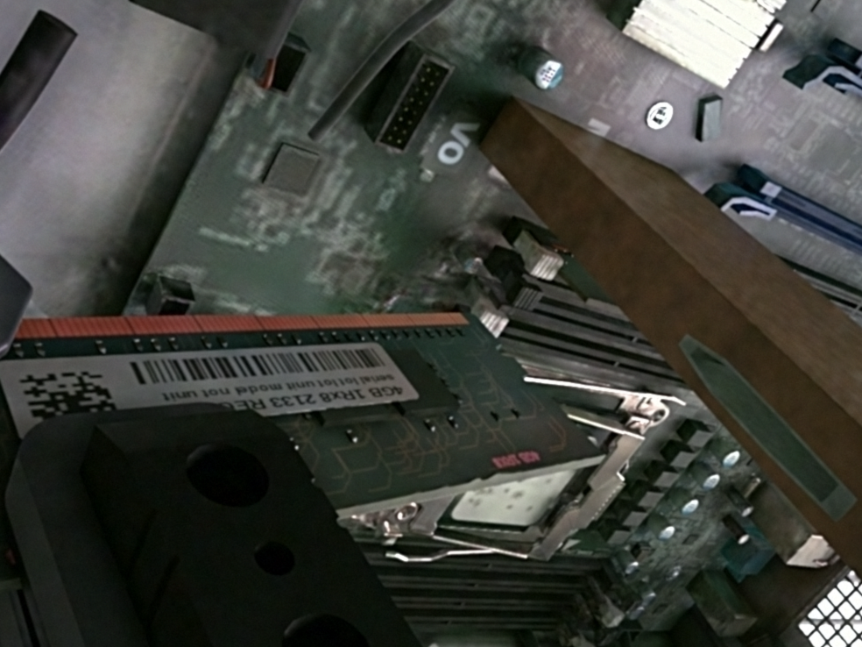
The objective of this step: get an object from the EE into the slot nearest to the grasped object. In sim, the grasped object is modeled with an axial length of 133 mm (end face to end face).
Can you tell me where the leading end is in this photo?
(532, 382)

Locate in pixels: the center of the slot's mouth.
(755, 416)

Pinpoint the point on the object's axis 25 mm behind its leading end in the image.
(403, 396)

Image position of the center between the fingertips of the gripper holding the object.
(141, 527)

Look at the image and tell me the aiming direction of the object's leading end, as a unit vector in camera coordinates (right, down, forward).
[0.74, 0.05, 0.67]

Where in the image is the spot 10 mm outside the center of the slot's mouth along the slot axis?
(717, 407)

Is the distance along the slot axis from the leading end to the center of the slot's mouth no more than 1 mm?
no

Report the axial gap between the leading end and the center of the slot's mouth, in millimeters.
36

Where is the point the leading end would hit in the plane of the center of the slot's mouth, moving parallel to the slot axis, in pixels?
(688, 416)

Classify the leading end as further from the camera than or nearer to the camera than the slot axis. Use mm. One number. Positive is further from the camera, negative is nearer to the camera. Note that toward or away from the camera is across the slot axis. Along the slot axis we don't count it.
+12

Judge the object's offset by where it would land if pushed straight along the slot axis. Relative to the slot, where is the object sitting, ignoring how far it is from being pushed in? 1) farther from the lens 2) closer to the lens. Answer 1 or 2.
1

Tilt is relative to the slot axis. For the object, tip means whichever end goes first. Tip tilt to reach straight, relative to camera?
8° toward the camera.

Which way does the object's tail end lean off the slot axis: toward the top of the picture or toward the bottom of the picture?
down

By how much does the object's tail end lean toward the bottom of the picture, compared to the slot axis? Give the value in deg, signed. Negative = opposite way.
+12
